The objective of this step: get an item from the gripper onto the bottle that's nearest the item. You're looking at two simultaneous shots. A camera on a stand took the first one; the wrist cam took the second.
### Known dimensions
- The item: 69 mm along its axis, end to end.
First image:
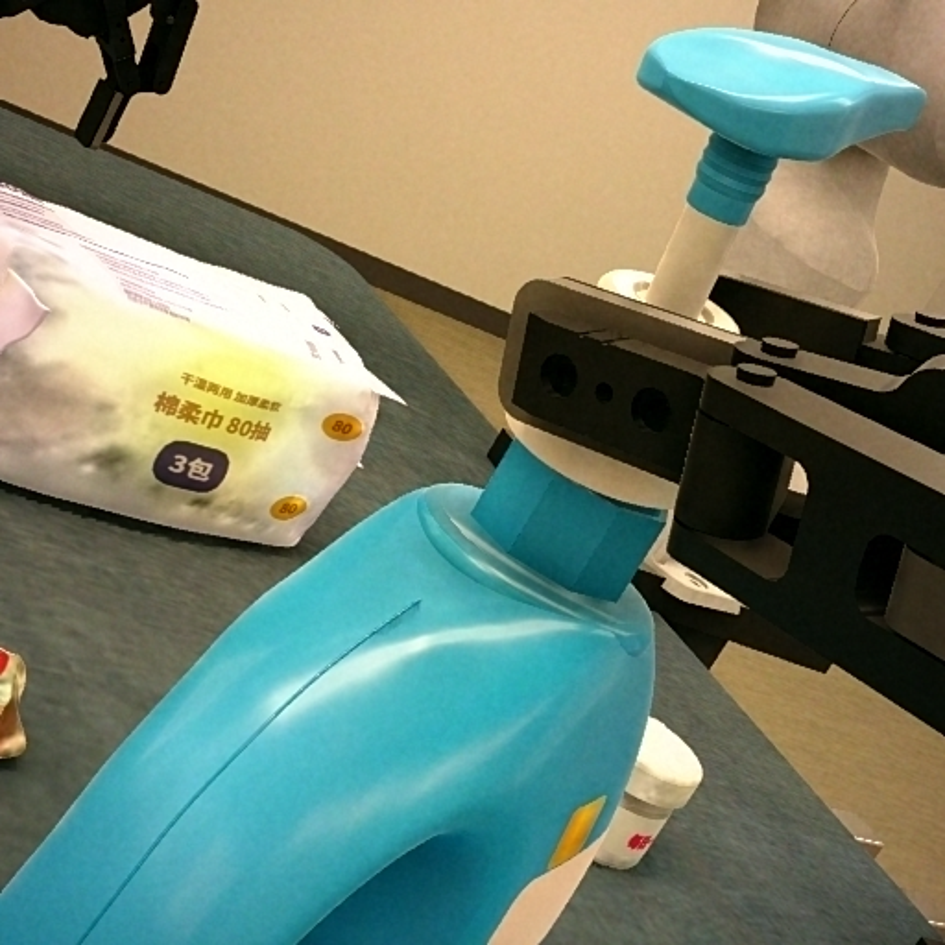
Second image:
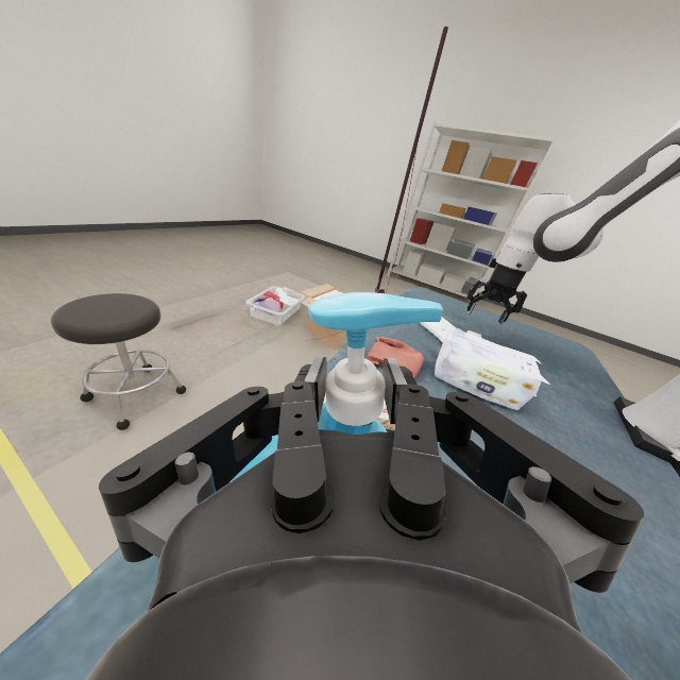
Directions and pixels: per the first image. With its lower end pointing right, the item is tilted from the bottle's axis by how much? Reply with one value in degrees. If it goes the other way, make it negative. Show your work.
Lower end at [606, 448]
50 mm back along its center line: [734, 170]
If it were straight, that would be at [769, 179]
The difference has a component of 34.2 px left
At about 6.54 px/mm, that's 34.2 / 6.54 = 5.2 mm
Its tail end leans asin(5.2 / 50) = 6° that way, so its lower end points right
=> +6

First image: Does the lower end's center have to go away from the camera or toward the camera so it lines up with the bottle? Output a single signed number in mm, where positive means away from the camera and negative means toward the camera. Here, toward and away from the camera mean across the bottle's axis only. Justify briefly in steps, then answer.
The first image: lower end at [606, 448], bottle at [594, 470]
The second image: lower end at [354, 403], bottle at [353, 408]
Let g be the gap along the axis, d the offset away from the first image's camera, and s the offset to the right in the first image
s ≈ -0.3 mm
In the first image it looks 4.2 mm out along the axis: 0.97 g + 0.24 d = 4.2
In the second image it looks -0.4 mm across the axis (right is positive): 0.8 d + 0.59 s = -0.4
Solving: g = 4.4 mm, d = -0.3 mm
=> +0.3

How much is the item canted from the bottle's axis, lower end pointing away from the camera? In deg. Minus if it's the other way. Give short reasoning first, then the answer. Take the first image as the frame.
If it were straight, the item would be seen about 77° from end-on
It's seen about 67° from end-on
Its tail end leans 77 - 67 = 10° toward the camera, so its lower end points away from the camera
=> +10

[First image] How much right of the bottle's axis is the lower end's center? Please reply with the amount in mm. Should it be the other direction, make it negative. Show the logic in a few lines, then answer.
Lower end at [606, 448], bottle at [594, 470]
Gap along the axis ≈ 4.3 mm
Pushed straight on, it lands at [593, 470]
Its miss has a component of 1.7 px left
Scale that way ≈ 6.11 px/mm
Offset = 1.7 / 6.11 = 0.3 mm
=> -0.3

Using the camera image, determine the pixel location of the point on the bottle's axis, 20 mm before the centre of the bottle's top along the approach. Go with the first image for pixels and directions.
[657, 367]

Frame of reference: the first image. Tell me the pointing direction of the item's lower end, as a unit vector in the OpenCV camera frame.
[-0.35, 0.83, 0.42]

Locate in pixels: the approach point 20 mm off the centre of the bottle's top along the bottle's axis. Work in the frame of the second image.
[360, 384]

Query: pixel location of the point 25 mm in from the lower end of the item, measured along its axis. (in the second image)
[355, 370]

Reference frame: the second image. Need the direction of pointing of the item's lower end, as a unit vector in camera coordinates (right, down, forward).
[0.01, 0.86, 0.51]

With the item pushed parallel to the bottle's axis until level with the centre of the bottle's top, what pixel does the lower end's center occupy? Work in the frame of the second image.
[353, 407]
